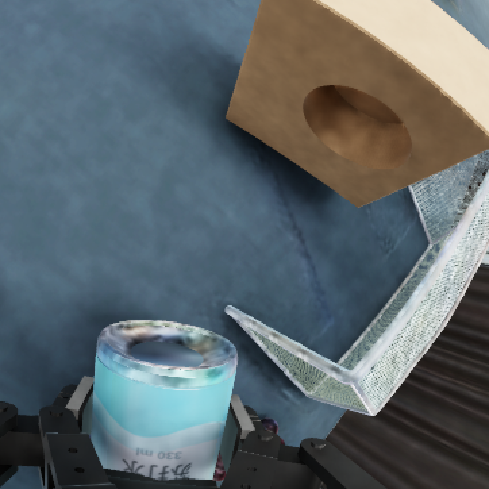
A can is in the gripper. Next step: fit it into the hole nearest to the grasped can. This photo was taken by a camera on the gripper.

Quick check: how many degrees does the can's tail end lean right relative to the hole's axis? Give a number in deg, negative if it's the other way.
24
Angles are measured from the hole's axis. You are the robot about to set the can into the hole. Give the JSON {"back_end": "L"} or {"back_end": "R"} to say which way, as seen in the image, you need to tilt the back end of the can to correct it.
{"back_end": "L"}
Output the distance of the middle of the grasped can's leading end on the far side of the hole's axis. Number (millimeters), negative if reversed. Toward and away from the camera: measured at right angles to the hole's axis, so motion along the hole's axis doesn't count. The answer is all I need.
-4.1
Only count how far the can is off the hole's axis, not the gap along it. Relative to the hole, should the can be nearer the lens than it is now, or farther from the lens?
Farther
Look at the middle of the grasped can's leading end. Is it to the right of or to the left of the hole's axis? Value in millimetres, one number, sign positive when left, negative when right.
21.1
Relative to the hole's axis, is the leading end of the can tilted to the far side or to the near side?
near side
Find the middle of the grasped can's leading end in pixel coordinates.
(168,340)
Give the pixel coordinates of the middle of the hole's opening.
(355,130)
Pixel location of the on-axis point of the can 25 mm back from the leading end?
(161,396)
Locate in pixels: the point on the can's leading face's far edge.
(179,322)
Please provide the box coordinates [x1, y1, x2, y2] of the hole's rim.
[302, 85, 411, 169]
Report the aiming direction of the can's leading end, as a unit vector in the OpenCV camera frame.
[0.13, -0.99, -0.05]
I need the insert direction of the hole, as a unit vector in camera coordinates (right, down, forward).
[0.55, -0.82, 0.12]
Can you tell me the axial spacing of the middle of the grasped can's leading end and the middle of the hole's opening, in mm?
122.8
